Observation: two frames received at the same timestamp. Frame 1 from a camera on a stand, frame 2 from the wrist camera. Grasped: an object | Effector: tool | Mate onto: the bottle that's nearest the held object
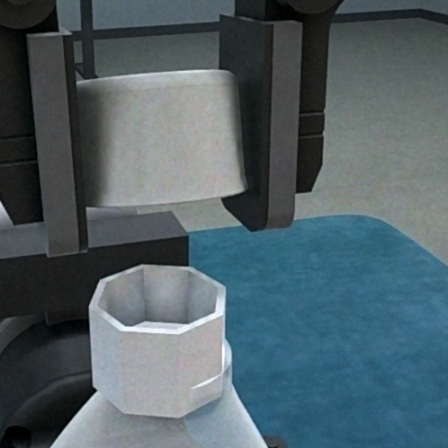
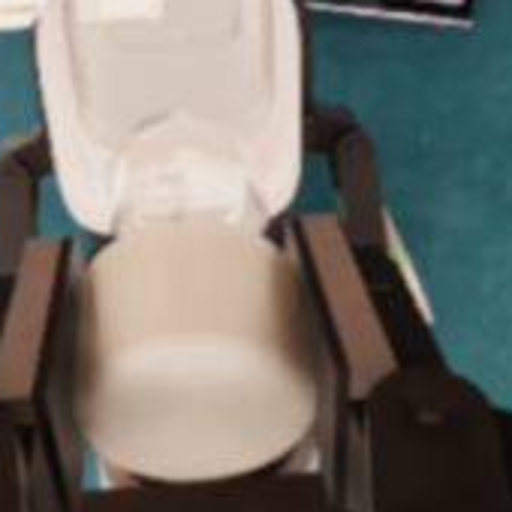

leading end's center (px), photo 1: [158, 195]
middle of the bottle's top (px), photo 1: [158, 296]
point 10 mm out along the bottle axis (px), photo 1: [158, 248]
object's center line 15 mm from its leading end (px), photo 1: [152, 112]
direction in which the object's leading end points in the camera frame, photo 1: [0.08, 0.99, 0.09]
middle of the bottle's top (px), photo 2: [189, 224]
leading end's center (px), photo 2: [188, 301]
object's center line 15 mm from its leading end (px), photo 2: [193, 384]
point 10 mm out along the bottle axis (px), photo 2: [191, 252]
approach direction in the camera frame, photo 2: [-0.04, -0.50, 0.86]
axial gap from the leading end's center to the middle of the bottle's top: 19.3 mm
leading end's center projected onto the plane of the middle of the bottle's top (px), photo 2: [184, 240]
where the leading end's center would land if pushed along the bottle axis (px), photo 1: [159, 287]
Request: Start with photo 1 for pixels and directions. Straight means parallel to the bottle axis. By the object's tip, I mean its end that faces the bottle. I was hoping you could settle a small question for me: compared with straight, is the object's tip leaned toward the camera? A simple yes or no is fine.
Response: Yes
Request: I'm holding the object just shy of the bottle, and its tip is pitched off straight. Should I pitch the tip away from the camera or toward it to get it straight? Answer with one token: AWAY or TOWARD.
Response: AWAY
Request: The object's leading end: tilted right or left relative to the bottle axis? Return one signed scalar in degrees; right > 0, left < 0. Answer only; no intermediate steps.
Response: +3.9
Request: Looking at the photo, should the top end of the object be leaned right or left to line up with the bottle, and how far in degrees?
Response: Right, 3.9°
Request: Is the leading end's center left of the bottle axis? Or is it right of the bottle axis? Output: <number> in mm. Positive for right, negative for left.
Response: +0.3
